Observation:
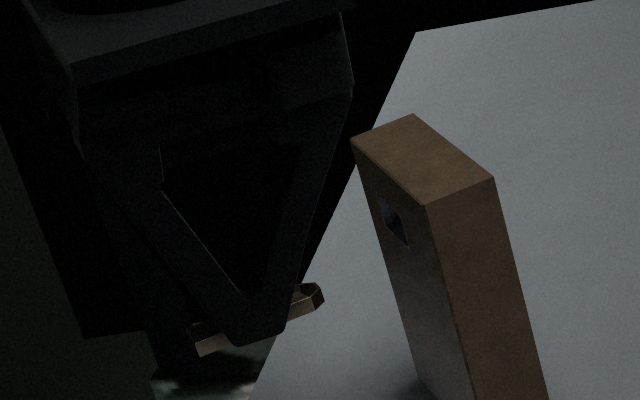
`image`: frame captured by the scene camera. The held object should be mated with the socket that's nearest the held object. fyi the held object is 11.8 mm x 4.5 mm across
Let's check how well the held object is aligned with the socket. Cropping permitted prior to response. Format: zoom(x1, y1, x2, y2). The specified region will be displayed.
zoom(80, 70, 410, 400)
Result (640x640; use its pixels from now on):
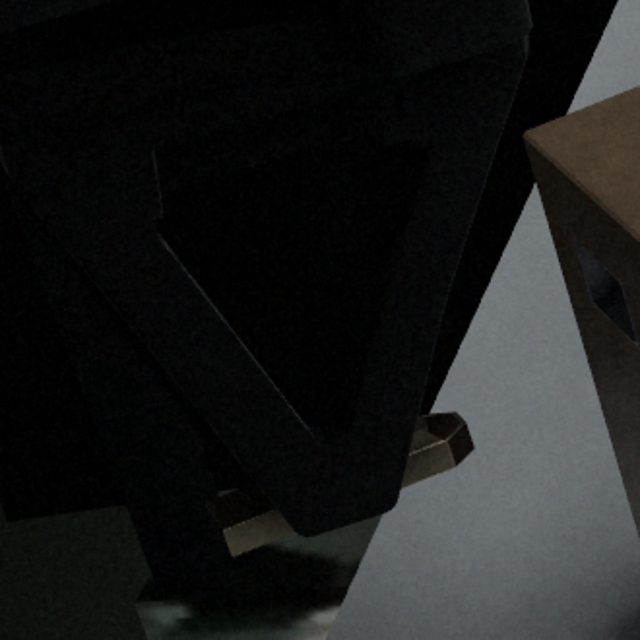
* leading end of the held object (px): (465,430)
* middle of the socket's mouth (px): (606,292)
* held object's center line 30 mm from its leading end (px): (268,509)
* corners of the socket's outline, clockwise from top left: (575,240), (620,282), (637,345), (593,301)
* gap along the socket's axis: 26.7 mm
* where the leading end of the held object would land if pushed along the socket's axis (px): (636,358)

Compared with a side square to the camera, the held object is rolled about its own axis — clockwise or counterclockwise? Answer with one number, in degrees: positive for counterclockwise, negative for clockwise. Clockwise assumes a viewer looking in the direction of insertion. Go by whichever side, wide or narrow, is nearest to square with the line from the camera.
-23

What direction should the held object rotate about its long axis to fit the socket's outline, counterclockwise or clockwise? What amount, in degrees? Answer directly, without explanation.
clockwise, 6°

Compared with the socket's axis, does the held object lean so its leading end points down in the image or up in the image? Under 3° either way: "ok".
ok

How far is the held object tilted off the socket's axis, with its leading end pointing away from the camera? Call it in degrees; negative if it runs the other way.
-1

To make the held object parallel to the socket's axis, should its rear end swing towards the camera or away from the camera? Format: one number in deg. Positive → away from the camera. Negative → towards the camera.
-1
